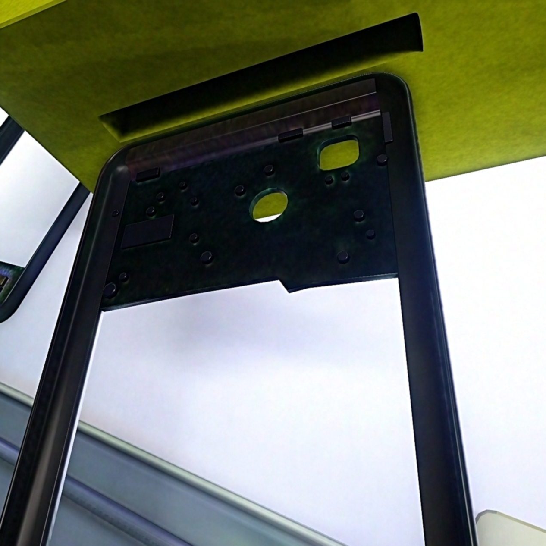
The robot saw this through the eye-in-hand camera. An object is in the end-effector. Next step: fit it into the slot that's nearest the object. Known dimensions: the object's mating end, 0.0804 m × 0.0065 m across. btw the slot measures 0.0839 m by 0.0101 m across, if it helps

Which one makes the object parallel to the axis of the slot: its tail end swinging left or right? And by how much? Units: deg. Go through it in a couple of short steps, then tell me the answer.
Leading end at (244, 118)
50 mm back along its center line: (227, 294)
If it were straight, that would be at (230, 295)
The difference has a component of 2.8 px left
At about 5.04 px/mm, that's 2.8 / 5.04 = 0.6 mm
Its tail end leans asin(0.6 / 50) = 1° that way, so its leading end points right
=> 1 deg right

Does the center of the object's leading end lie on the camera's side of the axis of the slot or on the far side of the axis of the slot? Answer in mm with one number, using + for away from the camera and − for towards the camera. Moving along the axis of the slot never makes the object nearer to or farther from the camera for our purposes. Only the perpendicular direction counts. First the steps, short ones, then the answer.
Leading end at (244, 118), slot at (247, 86)
Gap along the axis ≈ 5.9 mm
Pushed straight in, it lands at (245, 102)
Its miss has a component of 16.1 px away from the camera
Scale that way ≈ 3.23 px/mm
Offset = 16.1 / 3.23 = 5.0 mm
=> 5.0

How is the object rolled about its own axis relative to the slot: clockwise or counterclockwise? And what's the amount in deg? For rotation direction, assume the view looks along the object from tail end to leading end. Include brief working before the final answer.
Across its leading end, its midline runs from (126, 152) to (386, 77)
Matched to the slot, that would run from (126, 152) to (386, 78)
So it's rolled about 0°
=> 0 deg
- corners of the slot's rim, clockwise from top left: (96, 116), (418, 11), (424, 51), (119, 143)
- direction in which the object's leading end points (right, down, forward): [0.04, -0.86, 0.51]
